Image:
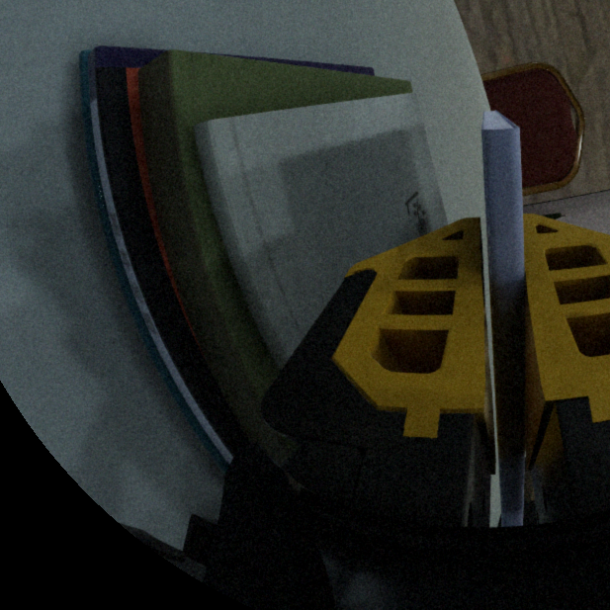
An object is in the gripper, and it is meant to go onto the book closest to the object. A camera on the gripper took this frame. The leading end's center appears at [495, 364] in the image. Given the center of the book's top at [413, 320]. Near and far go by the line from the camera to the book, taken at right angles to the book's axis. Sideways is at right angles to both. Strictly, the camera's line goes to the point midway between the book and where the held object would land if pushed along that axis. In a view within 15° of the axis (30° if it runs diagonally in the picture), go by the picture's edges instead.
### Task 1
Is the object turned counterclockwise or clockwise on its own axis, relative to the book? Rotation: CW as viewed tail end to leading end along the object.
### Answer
clockwise

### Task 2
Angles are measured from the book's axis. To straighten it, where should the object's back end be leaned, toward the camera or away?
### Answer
It should be leaned toward the camera.

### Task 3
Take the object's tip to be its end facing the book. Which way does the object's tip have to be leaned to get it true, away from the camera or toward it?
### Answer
Away

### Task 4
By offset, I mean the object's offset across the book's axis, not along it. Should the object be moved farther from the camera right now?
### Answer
Yes

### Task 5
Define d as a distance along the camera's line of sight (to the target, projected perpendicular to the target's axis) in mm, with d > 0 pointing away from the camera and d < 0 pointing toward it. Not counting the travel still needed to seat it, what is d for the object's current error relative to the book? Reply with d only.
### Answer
-2.3

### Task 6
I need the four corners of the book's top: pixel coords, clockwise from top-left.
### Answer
[208, 118], [417, 91], [490, 373], [426, 550]

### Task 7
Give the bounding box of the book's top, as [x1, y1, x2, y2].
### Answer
[208, 91, 490, 550]

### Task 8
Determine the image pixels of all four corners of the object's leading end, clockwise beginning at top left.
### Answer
[484, 110], [498, 409], [505, 595], [481, 130]

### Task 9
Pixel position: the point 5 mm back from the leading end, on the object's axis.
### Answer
[507, 364]

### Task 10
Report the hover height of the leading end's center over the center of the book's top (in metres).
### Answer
0.0400 m

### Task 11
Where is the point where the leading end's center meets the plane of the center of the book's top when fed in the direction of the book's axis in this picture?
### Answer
[410, 362]

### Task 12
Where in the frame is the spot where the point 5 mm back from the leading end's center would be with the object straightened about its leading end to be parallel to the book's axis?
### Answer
[507, 364]

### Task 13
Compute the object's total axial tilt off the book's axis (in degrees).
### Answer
16°
